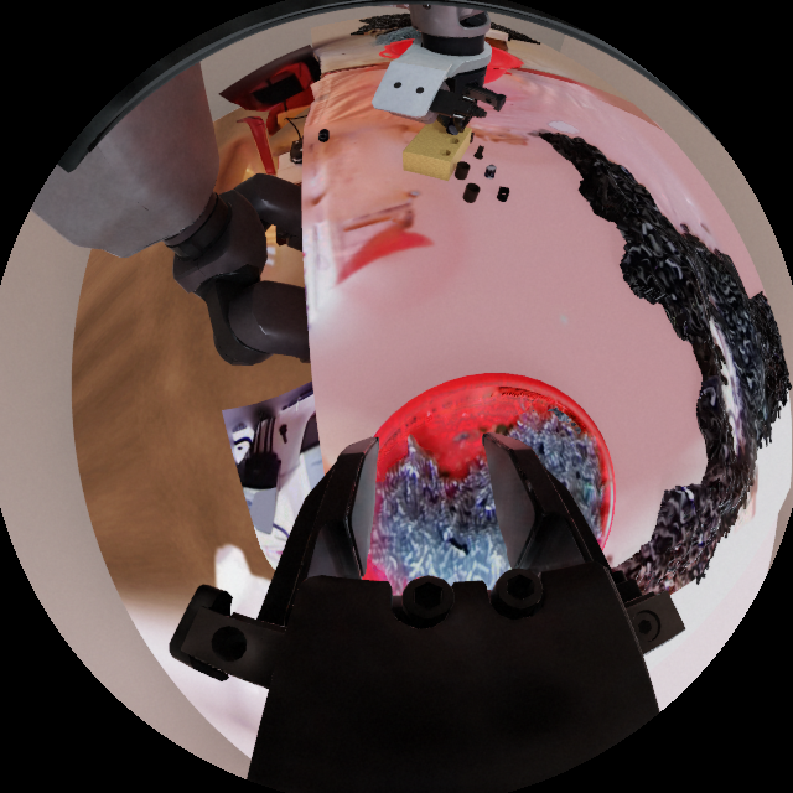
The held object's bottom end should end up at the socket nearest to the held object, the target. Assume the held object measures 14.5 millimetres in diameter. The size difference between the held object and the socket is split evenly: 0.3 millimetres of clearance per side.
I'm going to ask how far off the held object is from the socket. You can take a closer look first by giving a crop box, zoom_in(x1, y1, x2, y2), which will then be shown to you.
zoom_in(390, 80, 520, 210)
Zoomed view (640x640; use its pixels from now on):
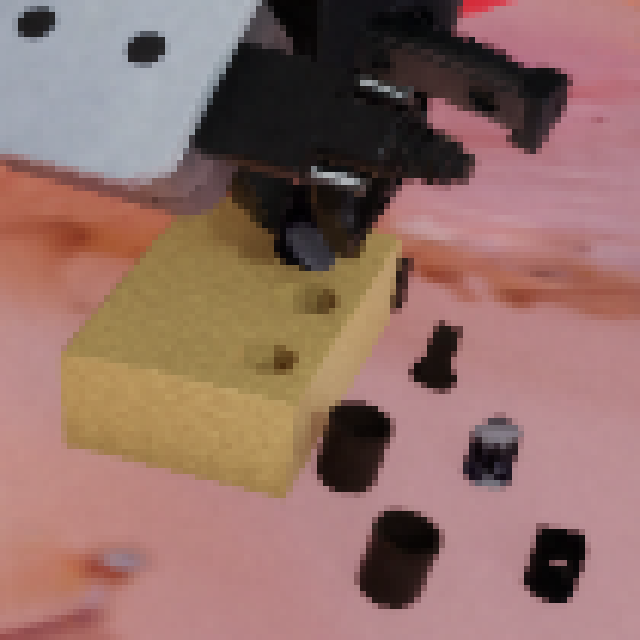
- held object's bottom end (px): (301, 264)
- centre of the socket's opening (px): (305, 298)
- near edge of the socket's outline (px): (304, 313)
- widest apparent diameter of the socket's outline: 66 px
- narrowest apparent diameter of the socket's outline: 30 px
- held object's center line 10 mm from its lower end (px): (311, 230)
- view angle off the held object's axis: 66°
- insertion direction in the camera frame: [0.06, 0.11, 0.99]
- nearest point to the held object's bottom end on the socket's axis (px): (307, 277)
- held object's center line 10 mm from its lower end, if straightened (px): (304, 231)
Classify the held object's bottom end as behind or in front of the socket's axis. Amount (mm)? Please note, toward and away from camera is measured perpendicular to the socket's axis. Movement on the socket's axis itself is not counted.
Unclear from this view: somewhere between 3.0 mm in front and 11.0 mm behind. I'd look again from closer, or from another side.
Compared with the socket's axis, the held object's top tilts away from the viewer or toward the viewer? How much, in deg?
Can't tell exactly from this view: probably between 0° and 31° away. I'd look again from closer, or from another side.
